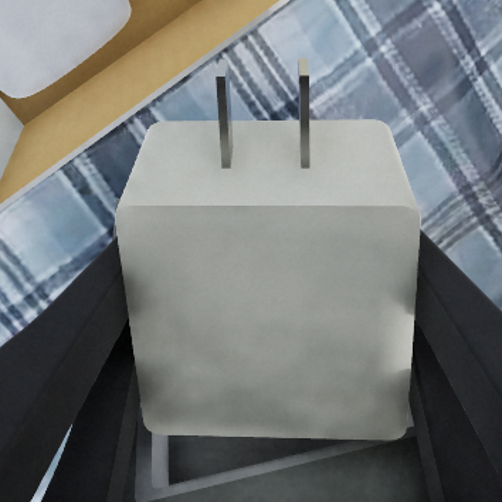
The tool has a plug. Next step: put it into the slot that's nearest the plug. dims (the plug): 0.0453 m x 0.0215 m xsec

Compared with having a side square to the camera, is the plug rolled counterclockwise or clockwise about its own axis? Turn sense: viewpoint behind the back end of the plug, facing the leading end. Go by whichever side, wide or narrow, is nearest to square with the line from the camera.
clockwise

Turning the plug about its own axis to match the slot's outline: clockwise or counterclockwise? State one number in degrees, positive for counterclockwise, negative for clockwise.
11

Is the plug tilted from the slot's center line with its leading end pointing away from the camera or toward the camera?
toward

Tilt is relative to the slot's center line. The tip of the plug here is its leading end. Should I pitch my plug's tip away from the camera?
Yes.

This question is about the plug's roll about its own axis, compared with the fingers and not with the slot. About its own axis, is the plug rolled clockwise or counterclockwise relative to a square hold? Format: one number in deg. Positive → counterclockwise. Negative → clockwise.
-1

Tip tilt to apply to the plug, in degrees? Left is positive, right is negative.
-2°

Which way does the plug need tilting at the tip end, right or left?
Right
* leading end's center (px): (274, 373)
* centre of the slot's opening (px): (275, 378)
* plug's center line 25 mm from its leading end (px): (270, 271)
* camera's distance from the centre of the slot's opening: 12.9 cm
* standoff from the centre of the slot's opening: 2.2 mm
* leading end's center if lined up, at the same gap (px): (275, 371)
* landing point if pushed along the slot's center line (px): (274, 380)
